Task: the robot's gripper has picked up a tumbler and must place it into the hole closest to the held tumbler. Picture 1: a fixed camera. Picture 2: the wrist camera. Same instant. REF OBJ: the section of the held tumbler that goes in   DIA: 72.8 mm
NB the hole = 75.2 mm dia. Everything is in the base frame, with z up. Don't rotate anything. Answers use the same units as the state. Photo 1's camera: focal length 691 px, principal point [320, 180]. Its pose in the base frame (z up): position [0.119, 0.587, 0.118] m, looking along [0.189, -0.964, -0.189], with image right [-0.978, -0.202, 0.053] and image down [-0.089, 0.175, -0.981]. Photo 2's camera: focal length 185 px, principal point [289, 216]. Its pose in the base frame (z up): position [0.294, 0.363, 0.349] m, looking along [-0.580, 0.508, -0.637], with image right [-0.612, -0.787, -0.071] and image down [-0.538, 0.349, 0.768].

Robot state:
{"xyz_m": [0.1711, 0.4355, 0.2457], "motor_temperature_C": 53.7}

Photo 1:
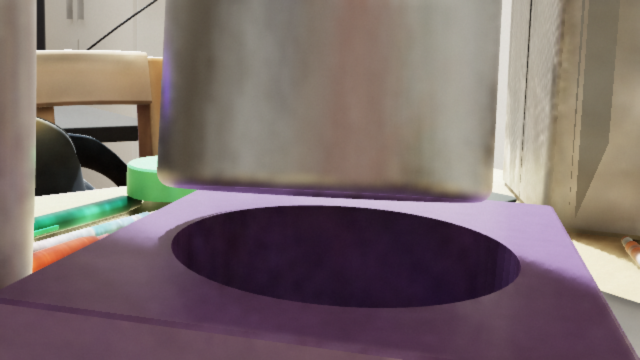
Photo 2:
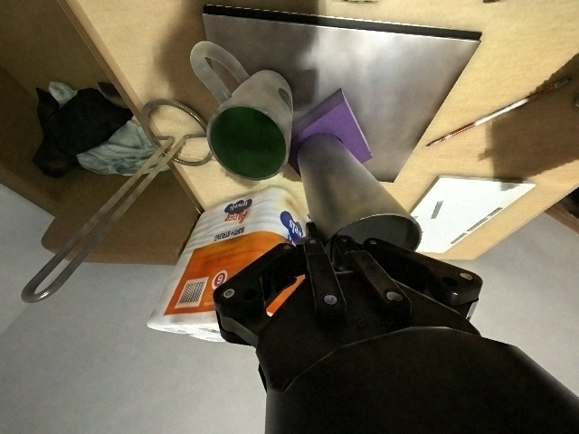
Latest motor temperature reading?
53.7 C
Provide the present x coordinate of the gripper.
0.1711
